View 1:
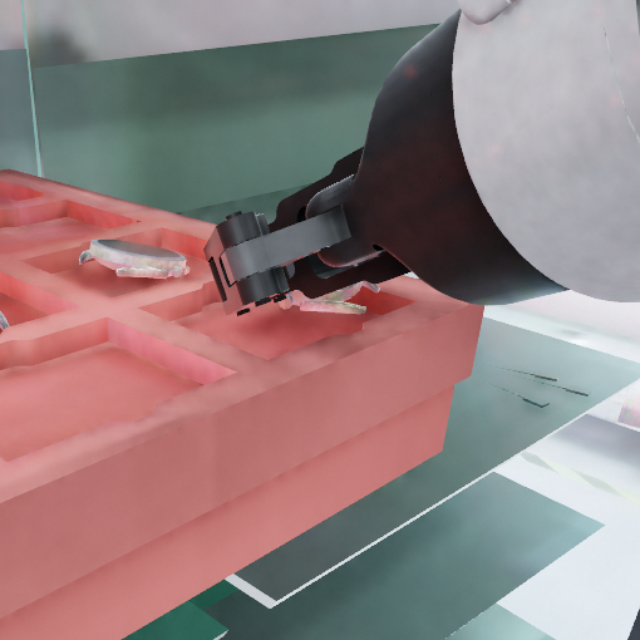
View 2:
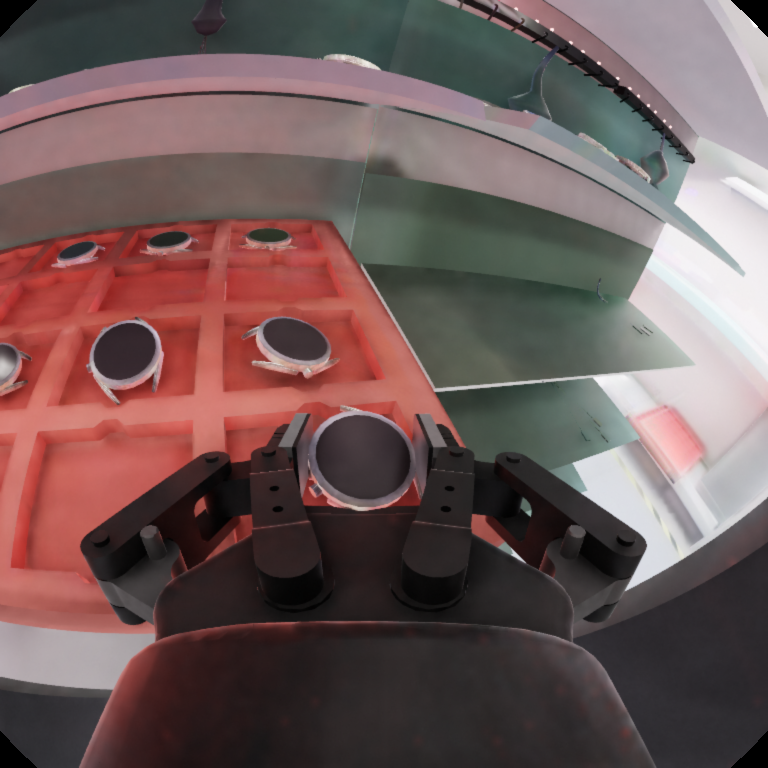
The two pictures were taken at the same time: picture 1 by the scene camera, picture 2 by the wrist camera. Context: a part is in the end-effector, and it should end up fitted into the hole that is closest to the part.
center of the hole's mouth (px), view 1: (278, 304)
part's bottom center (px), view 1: (303, 290)
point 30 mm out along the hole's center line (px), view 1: (282, 231)
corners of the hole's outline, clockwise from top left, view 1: (129, 305), (279, 261), (426, 304), (276, 364)
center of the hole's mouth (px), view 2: (330, 469)
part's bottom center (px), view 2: (359, 465)
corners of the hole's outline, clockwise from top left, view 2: (222, 410), (394, 394), (456, 528), (239, 575)
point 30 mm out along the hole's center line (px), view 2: (338, 427)
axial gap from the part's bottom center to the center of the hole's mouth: 4.0 mm
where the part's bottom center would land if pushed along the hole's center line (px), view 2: (358, 470)
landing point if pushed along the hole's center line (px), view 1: (302, 299)
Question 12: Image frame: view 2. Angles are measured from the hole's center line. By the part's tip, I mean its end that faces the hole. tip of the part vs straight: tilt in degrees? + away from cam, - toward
+6°
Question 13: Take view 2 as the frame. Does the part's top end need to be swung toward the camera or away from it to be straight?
The top end needs to be swung away from the camera.
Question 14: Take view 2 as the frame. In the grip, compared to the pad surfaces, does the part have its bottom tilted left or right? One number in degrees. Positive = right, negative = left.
-10
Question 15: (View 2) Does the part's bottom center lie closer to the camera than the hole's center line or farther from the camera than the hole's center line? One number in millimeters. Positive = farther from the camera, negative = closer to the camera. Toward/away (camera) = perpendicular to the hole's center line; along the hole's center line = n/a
+3.3
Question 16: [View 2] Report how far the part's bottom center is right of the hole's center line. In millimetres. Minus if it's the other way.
+12.1
